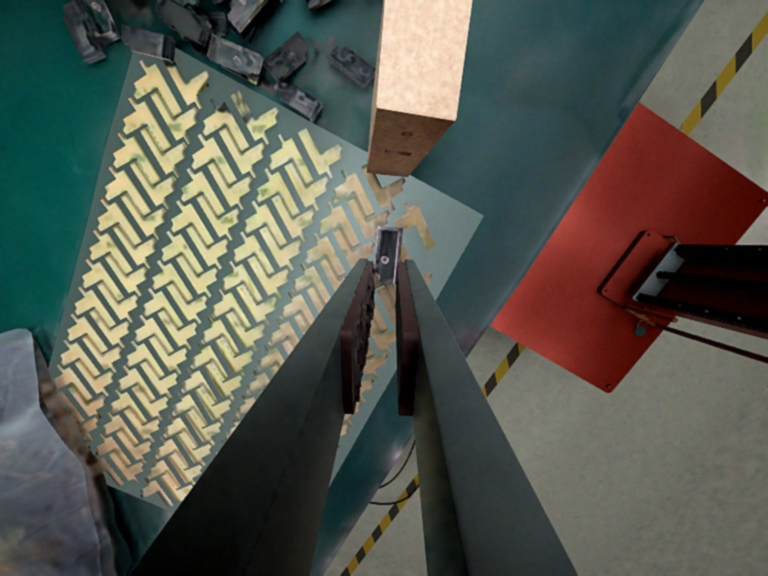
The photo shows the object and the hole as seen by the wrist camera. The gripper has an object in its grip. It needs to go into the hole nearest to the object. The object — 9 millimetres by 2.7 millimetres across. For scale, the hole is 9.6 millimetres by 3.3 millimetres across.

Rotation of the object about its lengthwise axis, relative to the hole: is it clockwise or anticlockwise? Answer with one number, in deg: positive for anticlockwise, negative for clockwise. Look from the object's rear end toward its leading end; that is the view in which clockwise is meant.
-14

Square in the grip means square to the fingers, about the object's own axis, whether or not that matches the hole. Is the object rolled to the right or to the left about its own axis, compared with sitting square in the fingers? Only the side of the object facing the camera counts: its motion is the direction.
right

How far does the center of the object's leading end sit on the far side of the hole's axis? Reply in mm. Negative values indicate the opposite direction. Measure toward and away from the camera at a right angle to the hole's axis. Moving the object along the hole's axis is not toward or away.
-3.1

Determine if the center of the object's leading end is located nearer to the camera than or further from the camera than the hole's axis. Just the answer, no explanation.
nearer

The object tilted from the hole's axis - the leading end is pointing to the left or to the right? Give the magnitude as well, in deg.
left, 1 degree

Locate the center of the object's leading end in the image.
[390, 227]

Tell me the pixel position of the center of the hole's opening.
[398, 152]

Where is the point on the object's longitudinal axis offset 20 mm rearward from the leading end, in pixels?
[385, 281]

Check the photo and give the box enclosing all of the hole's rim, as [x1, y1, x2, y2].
[384, 149, 412, 156]

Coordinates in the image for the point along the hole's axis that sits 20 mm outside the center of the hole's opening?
[392, 211]

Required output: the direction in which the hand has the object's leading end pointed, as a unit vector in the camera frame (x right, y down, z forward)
[0.09, -0.98, -0.18]

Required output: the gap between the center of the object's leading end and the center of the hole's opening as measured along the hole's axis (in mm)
26.0 mm

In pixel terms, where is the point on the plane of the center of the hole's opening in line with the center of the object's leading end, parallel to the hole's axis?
[398, 149]
